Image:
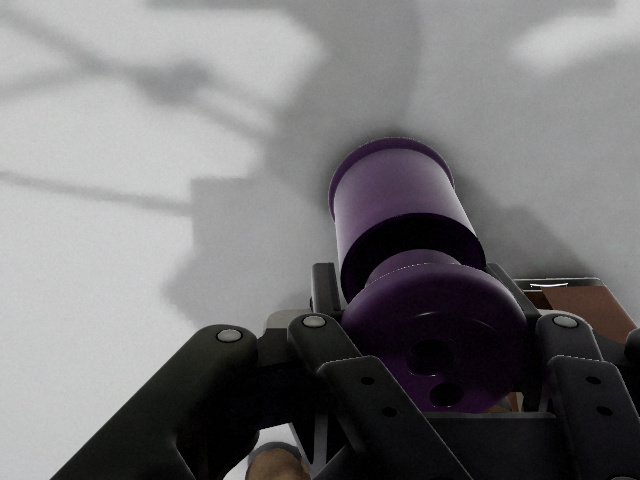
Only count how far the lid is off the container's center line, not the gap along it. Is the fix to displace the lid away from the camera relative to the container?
Yes
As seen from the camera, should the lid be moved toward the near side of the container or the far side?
far
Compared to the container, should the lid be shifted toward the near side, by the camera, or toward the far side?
Toward the far side, 3 mm.
